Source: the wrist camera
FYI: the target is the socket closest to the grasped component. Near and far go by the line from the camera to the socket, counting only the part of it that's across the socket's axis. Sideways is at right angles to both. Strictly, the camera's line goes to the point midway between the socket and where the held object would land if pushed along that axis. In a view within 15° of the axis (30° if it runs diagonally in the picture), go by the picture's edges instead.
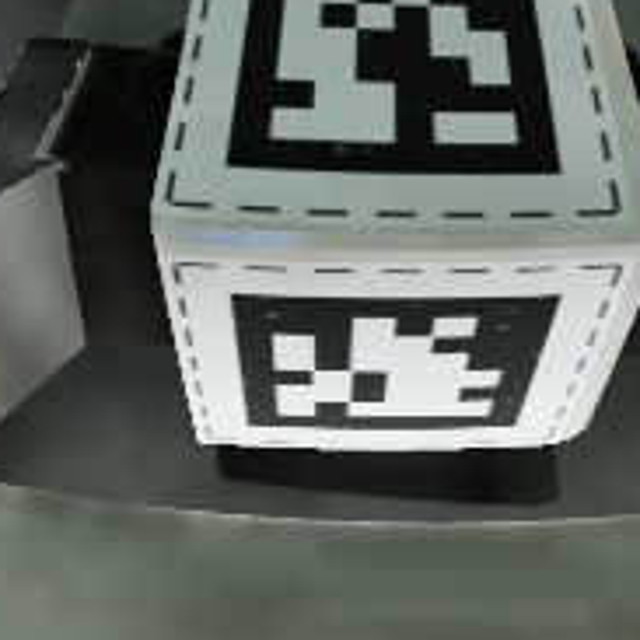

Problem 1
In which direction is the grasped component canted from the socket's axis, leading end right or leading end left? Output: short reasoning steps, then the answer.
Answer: Leading end at [386, 293]
20 mm back along its center line: [400, 147]
If it were straight, that would be at [449, 142]
The difference has a component of 43.0 px left
At about 14.02 px/mm, that's 43.0 / 14.02 = 3.1 mm
Its rear end leans asin(3.1 / 20) = 9° that way, so its leading end points right
Final answer: right

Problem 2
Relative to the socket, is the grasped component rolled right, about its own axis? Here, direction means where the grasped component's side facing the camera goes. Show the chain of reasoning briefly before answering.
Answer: Across its leading end, its midline runs from [209, 287] to [561, 289]
Matched to the socket, that would run from [209, 283] to [562, 293]
So it's rolled about 2° right
Final answer: yes

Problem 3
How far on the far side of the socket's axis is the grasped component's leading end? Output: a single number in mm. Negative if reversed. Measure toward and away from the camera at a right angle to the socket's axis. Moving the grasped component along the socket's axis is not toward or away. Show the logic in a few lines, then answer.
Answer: Leading end at [386, 293], socket at [393, 353]
Gap along the axis ≈ 15.2 mm
Pushed straight in, it lands at [349, 376]
Its miss has a component of 38.0 px toward the camera
Scale that way ≈ 8.5 px/mm
Offset = 38.0 / 8.5 = 4.5 mm
Final answer: -4.5

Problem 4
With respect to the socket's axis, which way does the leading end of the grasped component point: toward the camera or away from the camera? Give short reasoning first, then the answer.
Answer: Leading end at [386, 293]
20 mm back along its center line: [400, 147]
If it were straight, that would be at [449, 142]
The difference has a component of 20.5 px toward the camera
At about 9.95 px/mm, that's 20.5 / 9.95 = 2.1 mm
Its rear end leans asin(2.1 / 20) = 6° that way, so its leading end points away from the camera
Final answer: away

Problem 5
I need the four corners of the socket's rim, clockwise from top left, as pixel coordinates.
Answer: [248, 207], [533, 245], [560, 506], [213, 476]

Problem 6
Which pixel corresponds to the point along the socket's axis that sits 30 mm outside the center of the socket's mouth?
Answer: [482, 161]
